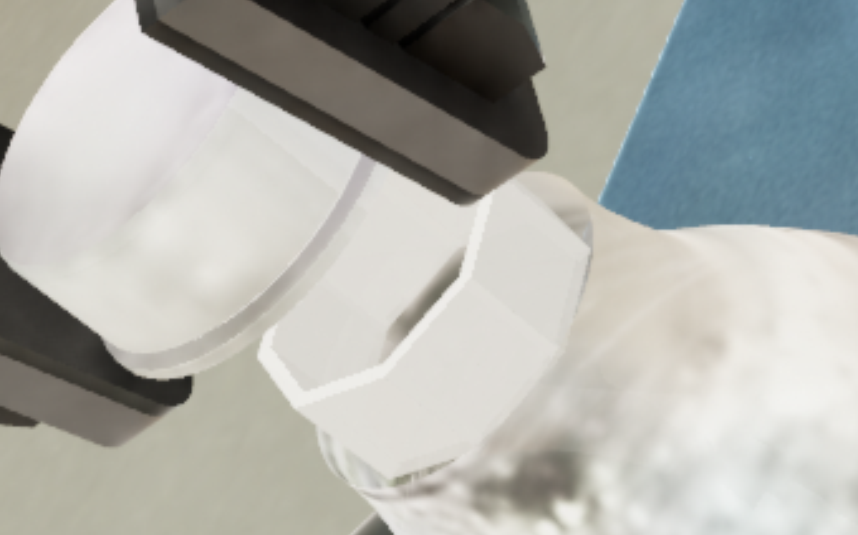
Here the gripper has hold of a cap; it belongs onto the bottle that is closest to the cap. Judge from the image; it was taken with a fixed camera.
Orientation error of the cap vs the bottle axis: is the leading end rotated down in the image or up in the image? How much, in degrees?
1° down
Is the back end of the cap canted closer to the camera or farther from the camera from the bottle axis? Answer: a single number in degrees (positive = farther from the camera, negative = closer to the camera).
0
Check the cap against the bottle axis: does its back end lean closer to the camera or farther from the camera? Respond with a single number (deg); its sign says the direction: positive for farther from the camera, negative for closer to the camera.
0
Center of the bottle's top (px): (375, 266)
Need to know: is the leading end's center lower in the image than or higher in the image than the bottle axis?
Lower
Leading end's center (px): (256, 204)
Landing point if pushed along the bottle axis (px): (377, 298)
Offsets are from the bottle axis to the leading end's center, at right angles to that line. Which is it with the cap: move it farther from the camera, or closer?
Move it farther from the camera, 3 mm.
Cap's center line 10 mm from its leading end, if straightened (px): (160, 130)
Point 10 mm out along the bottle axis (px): (285, 196)
